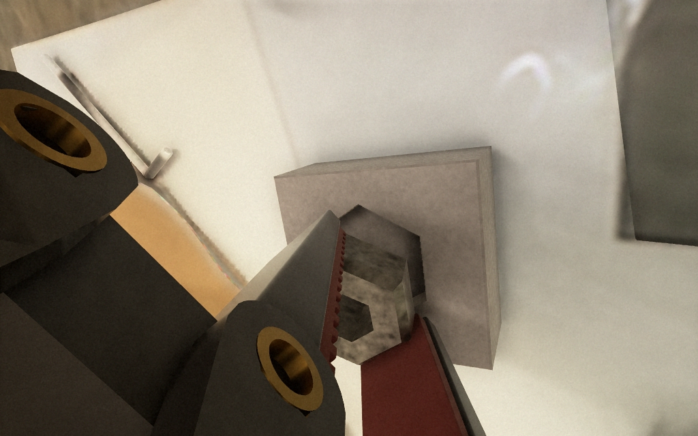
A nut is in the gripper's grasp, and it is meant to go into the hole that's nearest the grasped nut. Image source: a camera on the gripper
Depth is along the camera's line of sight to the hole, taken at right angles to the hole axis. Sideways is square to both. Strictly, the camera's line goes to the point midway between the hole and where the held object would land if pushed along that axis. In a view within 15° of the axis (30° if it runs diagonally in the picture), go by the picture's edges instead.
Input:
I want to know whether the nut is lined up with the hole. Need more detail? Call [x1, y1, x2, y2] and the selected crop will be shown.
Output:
[250, 170, 470, 390]
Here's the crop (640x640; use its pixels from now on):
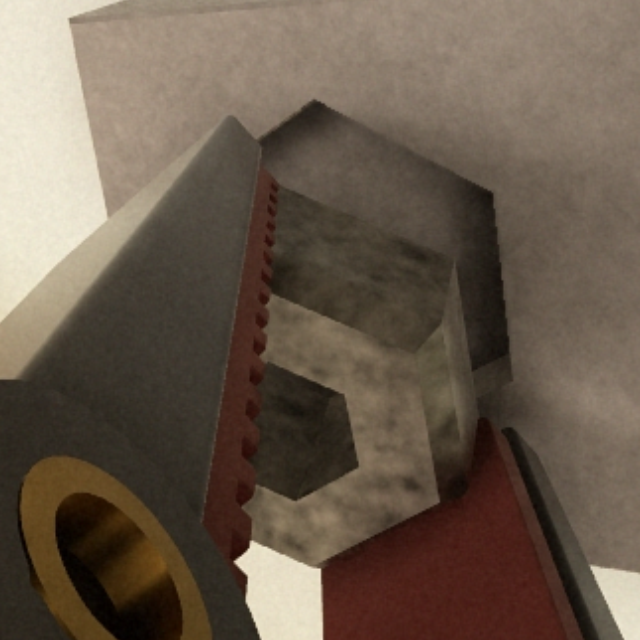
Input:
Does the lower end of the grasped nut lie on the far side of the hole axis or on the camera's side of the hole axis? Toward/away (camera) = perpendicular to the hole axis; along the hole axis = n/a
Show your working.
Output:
Leading end at (316, 335), hole at (340, 282)
Gap along the axis ≈ 7.9 mm
Pushed straight in, it lands at (347, 302)
Its miss has a component of 9.2 px away from the camera
Scale that way ≈ 7.89 px/mm
Offset = 9.2 / 7.89 = 1.2 mm
So: Far side
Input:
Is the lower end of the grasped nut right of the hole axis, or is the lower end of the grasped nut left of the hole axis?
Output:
Right
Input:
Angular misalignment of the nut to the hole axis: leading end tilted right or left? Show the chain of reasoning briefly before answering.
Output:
Leading end at (316, 335)
10 mm back along its center line: (294, 395)
If it were straight, that would be at (271, 382)
The difference has a component of 24.5 px right
At about 11.04 px/mm, that's 24.5 / 11.04 = 2.2 mm
Its back end leans asin(2.2 / 10) = 13° that way, so its leading end points left
So: Left
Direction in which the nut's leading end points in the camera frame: [0.23, -0.39, 0.89]
